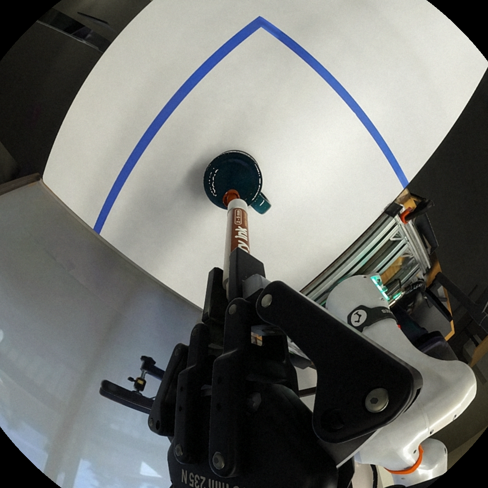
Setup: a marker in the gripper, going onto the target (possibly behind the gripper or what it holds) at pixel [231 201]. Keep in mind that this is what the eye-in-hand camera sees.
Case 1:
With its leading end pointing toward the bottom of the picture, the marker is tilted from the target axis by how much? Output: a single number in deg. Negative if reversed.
-13
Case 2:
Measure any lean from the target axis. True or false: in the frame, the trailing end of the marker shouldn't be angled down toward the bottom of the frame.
True
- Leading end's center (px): (237, 207)
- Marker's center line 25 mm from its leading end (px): (237, 221)
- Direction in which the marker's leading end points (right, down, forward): [-0.02, -0.62, 0.78]
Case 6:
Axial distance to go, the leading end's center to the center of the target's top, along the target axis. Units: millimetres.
Hard to tell from nearly end-on: probably 6 to 29 mm. A look from the side would settle it.
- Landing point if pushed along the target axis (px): (237, 201)
